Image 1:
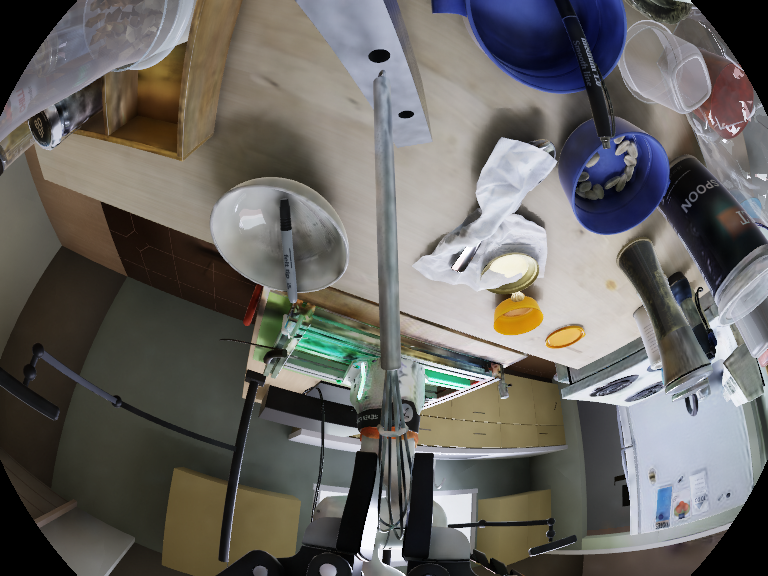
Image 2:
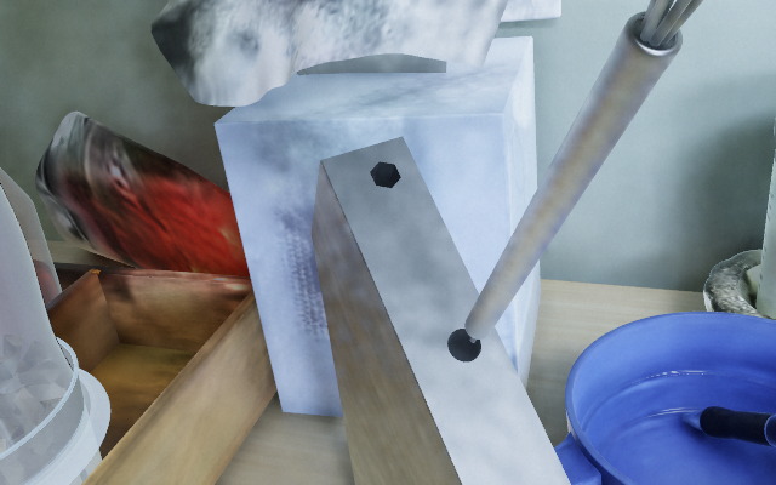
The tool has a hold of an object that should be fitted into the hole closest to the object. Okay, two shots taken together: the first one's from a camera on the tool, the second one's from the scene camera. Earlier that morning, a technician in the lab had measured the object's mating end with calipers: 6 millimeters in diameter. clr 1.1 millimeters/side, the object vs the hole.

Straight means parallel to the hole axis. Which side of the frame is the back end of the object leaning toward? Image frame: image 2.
Left
